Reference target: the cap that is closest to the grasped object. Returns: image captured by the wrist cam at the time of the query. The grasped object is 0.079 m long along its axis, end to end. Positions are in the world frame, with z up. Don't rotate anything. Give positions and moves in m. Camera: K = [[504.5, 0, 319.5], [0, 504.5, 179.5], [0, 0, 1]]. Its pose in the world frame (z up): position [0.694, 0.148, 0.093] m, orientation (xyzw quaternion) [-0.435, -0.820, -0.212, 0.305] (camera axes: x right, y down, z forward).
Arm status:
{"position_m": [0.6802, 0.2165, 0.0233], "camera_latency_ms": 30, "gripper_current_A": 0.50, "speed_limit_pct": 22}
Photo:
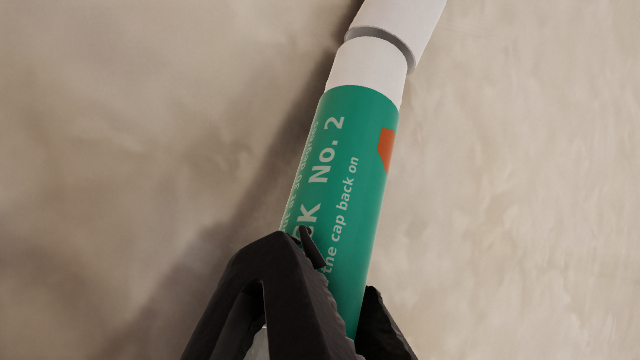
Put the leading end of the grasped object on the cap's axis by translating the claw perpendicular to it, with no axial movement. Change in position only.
[0.0000, 0.0006, 0.0002]

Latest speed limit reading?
22%
